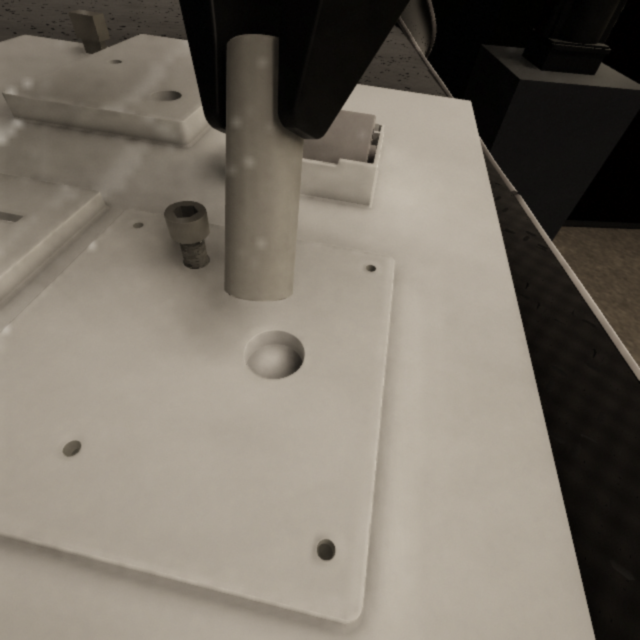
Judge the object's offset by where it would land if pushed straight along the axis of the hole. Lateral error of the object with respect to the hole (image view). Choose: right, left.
Left
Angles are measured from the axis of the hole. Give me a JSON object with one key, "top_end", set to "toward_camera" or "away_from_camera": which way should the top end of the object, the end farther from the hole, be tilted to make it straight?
{"top_end": "toward_camera"}
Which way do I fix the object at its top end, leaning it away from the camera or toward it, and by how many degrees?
Toward the camera, 29.1°
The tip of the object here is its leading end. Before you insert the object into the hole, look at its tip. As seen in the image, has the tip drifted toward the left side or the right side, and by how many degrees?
The left side, 5.3 degrees
